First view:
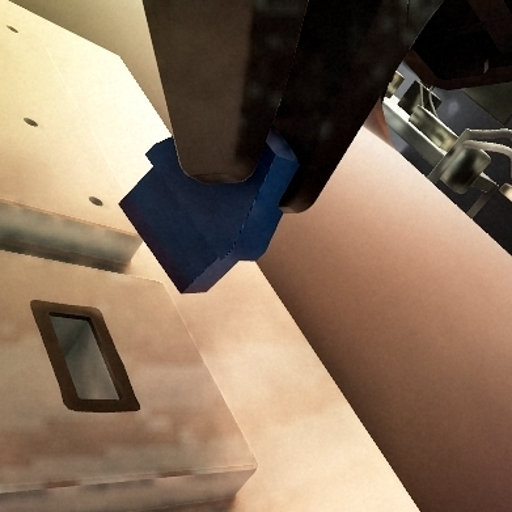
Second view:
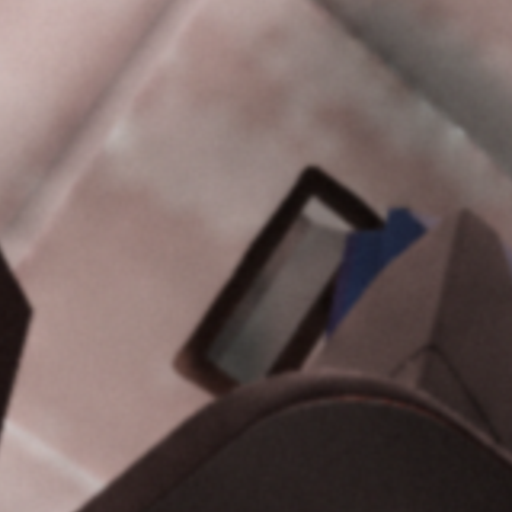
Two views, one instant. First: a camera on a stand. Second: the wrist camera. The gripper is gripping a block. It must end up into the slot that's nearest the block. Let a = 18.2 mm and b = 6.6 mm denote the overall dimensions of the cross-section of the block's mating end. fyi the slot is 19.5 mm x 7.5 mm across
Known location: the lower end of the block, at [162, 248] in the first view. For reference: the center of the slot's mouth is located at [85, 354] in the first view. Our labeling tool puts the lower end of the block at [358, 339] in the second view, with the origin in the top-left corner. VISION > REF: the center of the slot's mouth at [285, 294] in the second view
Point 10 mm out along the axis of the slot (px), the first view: [114, 310]
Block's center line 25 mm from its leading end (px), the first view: [269, 140]
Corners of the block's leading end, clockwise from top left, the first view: [117, 203], [146, 207], [206, 292], [180, 294]
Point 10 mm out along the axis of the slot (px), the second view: [334, 310]
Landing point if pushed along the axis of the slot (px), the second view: [249, 300]
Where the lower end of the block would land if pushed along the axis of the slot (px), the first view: [97, 344]

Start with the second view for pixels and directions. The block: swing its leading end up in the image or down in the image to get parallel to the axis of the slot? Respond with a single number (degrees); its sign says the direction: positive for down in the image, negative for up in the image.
-8

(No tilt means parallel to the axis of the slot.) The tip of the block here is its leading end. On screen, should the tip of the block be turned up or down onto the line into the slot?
up

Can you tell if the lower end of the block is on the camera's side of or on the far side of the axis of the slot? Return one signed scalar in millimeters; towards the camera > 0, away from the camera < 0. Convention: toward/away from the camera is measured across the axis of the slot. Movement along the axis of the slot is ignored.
3.5

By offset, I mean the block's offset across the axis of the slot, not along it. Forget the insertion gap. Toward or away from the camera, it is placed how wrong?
Too much toward the camera

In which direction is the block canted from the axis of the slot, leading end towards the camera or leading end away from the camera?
Away

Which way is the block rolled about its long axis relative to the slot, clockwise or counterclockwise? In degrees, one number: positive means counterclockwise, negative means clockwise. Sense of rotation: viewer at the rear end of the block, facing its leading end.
20

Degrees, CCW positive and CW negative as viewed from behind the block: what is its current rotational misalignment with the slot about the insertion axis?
20°

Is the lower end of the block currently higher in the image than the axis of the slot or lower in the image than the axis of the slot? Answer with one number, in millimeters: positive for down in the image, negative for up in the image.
1.7

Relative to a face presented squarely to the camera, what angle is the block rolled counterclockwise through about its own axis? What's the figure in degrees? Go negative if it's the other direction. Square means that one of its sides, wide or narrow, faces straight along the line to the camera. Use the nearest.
-11

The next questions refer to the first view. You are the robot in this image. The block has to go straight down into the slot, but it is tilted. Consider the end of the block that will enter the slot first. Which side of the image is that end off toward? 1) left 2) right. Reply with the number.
1

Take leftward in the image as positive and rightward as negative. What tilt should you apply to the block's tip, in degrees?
-9°
